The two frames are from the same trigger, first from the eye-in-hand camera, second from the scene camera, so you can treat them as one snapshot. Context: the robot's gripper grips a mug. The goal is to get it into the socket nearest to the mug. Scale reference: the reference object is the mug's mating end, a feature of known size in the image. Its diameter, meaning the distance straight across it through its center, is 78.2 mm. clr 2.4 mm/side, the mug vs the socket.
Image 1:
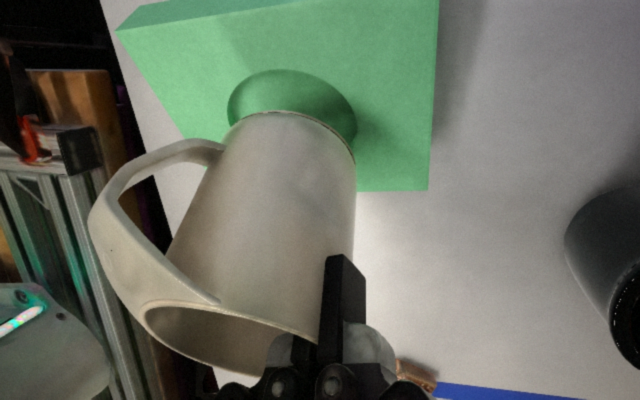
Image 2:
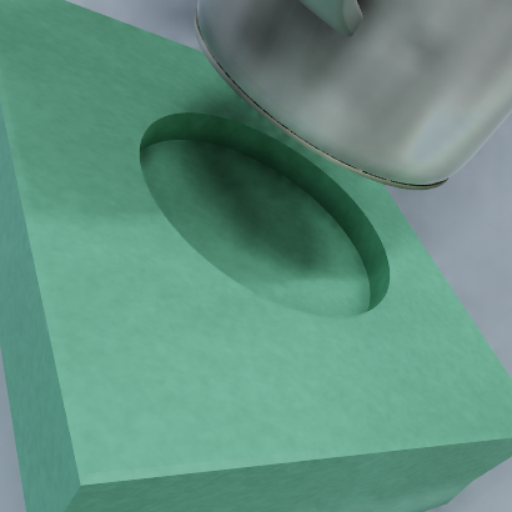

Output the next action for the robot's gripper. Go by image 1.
Swing the mug's back end 2 degrees away from the camera, pivoting on its leading end. Move the mug 4.1 mm left and 3.7 mm away from the camera. Then guide it straight in.
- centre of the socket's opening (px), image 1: (292, 128)
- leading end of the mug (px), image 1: (289, 165)
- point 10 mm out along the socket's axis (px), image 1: (289, 139)
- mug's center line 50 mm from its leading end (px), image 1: (270, 238)
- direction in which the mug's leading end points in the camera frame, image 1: [0.13, -0.77, 0.63]
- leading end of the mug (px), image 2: (329, 93)
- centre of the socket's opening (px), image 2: (275, 207)
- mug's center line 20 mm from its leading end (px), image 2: (374, 16)
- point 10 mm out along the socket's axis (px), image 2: (293, 180)
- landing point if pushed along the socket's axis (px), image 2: (264, 193)
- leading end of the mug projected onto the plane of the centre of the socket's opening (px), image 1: (299, 126)

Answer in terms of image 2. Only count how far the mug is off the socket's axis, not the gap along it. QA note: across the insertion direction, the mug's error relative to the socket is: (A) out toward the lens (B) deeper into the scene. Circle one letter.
B

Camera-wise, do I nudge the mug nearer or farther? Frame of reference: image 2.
nearer
